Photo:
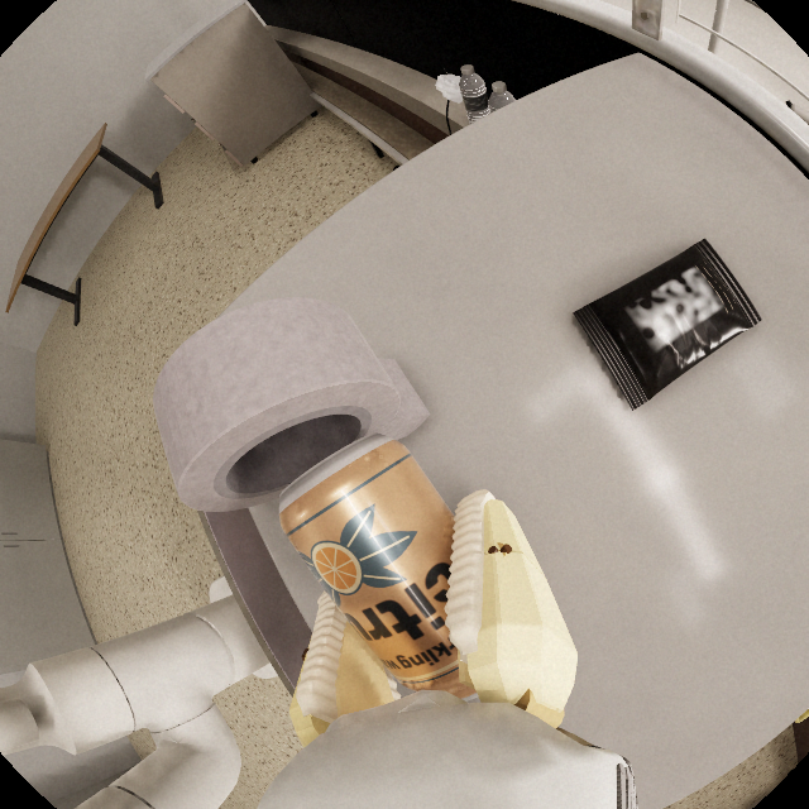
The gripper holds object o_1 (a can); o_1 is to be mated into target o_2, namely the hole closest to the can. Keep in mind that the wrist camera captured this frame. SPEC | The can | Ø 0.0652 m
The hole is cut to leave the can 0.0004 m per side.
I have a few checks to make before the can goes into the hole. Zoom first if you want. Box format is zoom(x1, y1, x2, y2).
zoom(100, 320, 500, 720)
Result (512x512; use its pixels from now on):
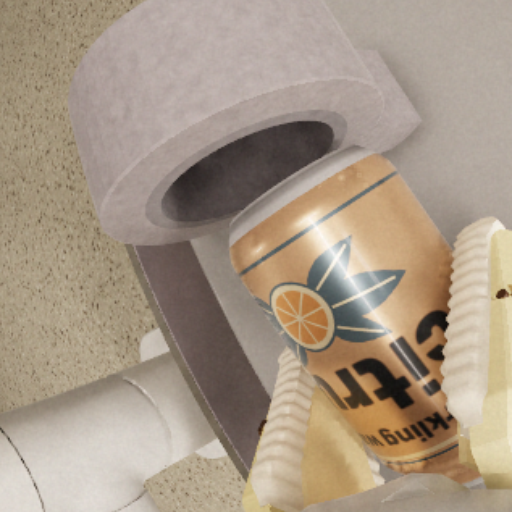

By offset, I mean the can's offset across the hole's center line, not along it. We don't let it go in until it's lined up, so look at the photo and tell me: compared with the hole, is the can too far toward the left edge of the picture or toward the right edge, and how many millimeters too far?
Toward the right edge, 11.9 mm

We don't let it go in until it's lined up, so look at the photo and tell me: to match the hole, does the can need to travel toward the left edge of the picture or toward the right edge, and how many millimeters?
Toward the left edge, 11.9 mm

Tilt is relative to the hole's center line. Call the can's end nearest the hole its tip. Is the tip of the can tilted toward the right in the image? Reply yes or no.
no

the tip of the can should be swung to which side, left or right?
right

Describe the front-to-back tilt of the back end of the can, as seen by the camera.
Leaning away from the camera

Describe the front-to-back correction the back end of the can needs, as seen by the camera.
Leaning toward the camera

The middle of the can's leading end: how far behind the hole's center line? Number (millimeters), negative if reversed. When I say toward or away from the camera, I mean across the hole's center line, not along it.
2.0

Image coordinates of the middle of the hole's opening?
(250, 176)

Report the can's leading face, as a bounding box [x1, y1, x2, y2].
[227, 141, 357, 226]

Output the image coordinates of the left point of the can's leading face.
(228, 227)

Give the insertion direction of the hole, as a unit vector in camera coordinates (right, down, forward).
[-0.51, -0.80, 0.31]

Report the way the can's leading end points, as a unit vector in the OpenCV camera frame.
[-0.57, -0.81, 0.14]

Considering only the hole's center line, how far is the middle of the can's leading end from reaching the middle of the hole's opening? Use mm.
9.3 mm

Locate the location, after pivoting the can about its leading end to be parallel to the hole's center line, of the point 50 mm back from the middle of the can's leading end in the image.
(365, 314)

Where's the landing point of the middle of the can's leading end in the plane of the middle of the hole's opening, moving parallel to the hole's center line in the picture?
(281, 163)
